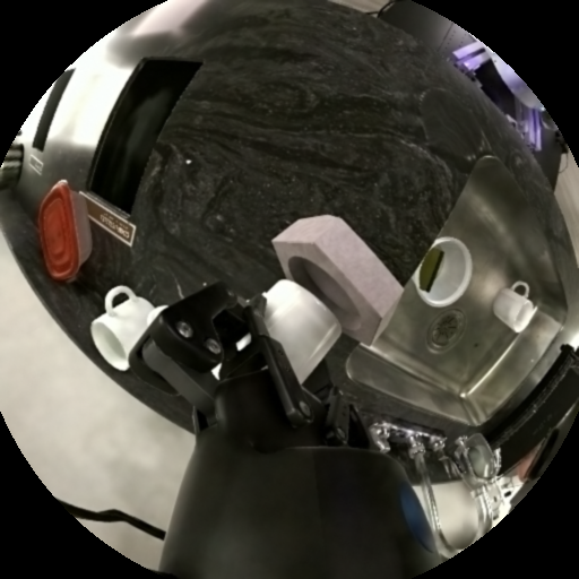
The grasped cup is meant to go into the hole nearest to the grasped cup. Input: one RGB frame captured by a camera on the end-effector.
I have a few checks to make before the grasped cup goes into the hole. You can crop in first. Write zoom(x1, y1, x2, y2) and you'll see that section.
zoom(250, 210, 400, 360)
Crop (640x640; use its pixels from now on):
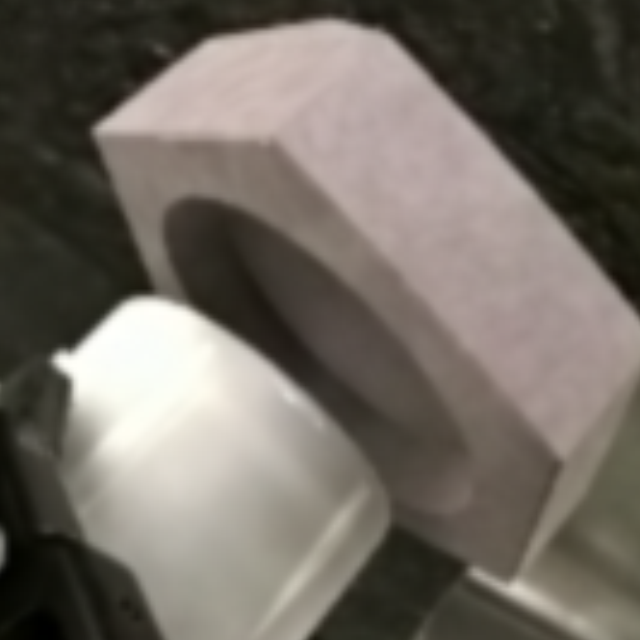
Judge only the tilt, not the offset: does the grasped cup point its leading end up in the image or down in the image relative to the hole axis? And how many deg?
5° up
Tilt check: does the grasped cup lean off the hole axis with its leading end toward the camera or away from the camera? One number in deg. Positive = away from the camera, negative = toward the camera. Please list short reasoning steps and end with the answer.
If it were straight, the grasped cup would be seen about 76° from end-on
It's seen about 75° from end-on
Its tail end leans 76 - 75 = 1° toward the camera, so its leading end points away from the camera
Answer: +1
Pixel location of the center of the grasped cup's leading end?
(256, 415)
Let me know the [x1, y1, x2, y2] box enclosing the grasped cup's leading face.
[130, 292, 394, 526]
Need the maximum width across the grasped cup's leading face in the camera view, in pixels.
341
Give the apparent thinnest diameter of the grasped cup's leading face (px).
92
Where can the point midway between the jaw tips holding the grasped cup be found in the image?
(150, 523)
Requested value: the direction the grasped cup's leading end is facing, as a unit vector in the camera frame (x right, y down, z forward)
[0.66, -0.71, 0.26]
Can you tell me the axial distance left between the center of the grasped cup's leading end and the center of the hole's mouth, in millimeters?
5.6
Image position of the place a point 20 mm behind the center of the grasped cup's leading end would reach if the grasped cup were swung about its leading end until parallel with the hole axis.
(181, 488)
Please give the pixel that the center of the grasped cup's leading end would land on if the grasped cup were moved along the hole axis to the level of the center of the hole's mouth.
(276, 395)
